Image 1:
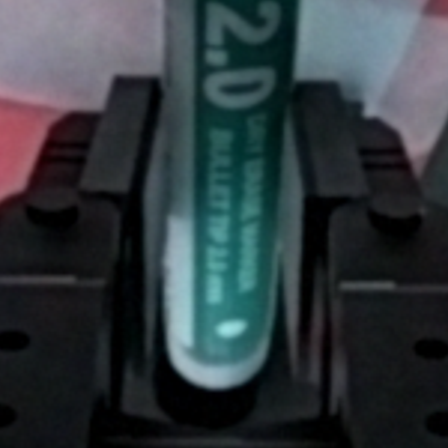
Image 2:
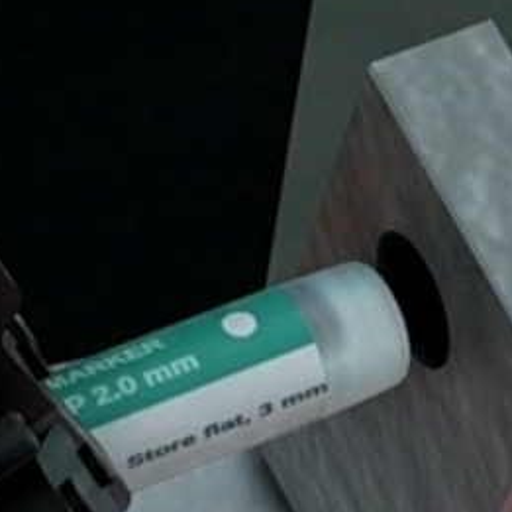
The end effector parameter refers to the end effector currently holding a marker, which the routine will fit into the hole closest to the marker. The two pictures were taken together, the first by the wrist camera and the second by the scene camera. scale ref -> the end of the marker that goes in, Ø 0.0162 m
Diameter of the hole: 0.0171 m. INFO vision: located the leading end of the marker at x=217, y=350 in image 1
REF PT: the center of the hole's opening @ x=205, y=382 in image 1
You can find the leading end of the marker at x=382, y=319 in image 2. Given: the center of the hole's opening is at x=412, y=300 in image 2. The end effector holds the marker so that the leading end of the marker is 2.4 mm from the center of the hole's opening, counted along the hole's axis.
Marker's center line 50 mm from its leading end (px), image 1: x=224, y=146
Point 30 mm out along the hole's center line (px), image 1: x=208, y=276
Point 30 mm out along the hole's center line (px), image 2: x=185, y=387
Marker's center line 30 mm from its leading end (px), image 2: x=156, y=407
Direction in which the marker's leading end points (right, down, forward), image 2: [0.87, -0.34, 0.36]
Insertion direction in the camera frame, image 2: [0.87, -0.33, 0.37]
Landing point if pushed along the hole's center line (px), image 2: x=400, y=312
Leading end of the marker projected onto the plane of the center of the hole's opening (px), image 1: x=217, y=358
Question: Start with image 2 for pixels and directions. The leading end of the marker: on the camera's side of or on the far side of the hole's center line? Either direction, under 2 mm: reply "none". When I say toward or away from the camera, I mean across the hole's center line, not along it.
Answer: Far side
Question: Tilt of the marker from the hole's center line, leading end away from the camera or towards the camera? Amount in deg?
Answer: 0°
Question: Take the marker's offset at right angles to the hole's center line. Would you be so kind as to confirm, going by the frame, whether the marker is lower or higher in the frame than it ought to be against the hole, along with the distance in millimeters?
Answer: Lower, 0.9 mm
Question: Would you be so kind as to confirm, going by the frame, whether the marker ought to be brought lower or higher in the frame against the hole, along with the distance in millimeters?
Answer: Higher, 0.9 mm
